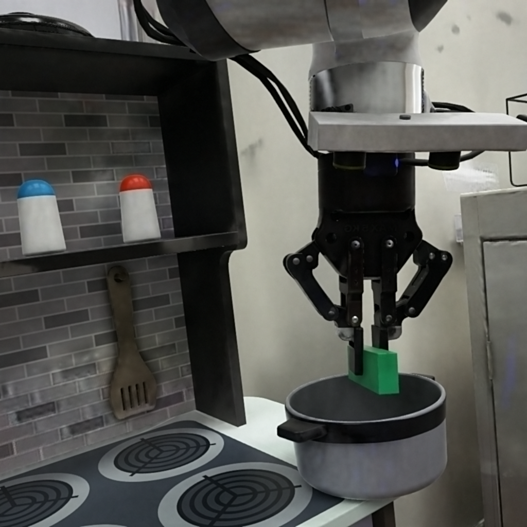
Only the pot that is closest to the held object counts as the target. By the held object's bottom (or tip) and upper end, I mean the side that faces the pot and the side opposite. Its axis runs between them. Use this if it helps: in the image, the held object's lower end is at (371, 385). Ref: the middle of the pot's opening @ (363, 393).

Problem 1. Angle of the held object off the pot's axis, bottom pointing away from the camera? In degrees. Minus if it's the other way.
-9
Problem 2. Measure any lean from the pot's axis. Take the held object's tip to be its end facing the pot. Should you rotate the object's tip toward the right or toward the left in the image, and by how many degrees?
Toward the right, 3°
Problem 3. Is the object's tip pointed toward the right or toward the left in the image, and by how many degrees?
Toward the left, 3°
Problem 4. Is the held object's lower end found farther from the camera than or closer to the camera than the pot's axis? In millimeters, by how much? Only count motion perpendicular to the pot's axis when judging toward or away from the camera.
Can't tell exactly from this view: somewhere between 16.0 mm closer and 5.0 mm closer. A closer look or another angle would help.
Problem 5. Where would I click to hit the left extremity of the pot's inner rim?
(289, 398)
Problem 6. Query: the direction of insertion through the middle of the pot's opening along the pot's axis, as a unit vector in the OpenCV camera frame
[0.12, 0.99, 0.07]
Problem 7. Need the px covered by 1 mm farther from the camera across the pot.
0.4
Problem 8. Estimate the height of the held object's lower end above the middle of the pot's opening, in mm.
8.6 mm
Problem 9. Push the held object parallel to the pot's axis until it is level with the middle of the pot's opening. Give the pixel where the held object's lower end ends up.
(372, 396)
